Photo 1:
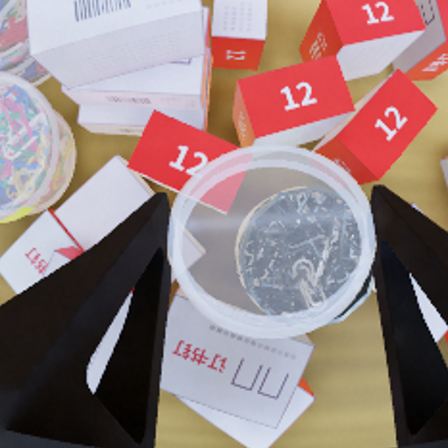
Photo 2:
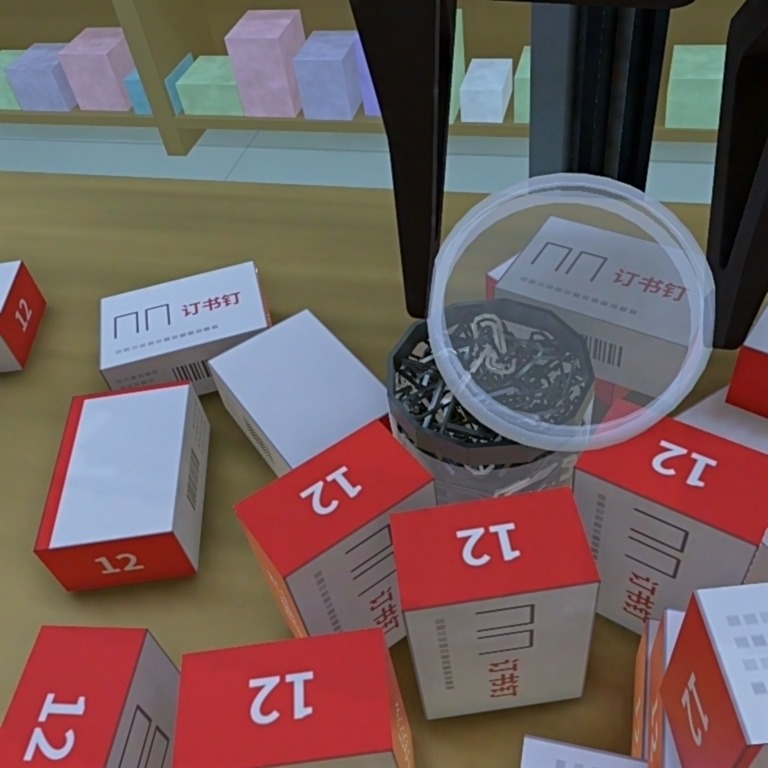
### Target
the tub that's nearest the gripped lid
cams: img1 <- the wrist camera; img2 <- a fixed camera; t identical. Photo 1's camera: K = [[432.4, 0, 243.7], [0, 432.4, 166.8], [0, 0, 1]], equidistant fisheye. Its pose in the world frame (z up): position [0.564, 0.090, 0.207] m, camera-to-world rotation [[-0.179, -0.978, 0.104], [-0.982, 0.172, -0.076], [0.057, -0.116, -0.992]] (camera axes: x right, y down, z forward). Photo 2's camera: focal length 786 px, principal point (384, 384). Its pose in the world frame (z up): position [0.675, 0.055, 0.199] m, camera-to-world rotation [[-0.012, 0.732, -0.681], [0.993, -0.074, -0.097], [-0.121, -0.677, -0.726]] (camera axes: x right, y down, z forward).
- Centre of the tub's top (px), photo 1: (312, 258)
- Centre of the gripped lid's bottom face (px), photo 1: (271, 240)
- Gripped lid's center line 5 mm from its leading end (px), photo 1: (271, 231)
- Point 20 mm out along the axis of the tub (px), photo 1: (327, 264)
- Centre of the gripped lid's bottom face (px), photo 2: (564, 315)
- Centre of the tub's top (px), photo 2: (487, 366)
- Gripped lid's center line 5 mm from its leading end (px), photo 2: (567, 308)
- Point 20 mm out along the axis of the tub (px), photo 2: (485, 303)
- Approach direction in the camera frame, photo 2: [0.12, 0.68, 0.73]
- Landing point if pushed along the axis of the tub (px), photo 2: (559, 395)
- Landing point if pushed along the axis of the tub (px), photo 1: (262, 236)
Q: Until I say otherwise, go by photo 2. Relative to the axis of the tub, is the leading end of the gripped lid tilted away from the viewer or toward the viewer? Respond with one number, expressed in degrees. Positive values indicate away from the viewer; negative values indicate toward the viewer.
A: +29.7
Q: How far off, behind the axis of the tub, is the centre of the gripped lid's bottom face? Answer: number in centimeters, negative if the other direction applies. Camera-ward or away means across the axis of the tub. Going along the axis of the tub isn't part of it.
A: -0.88
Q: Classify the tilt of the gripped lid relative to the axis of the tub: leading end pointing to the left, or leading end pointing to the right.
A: Left
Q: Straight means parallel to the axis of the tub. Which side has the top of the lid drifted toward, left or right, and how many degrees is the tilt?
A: Right, 4.2°
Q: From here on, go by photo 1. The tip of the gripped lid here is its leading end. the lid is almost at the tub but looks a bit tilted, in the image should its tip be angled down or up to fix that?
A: its tip should be angled up.
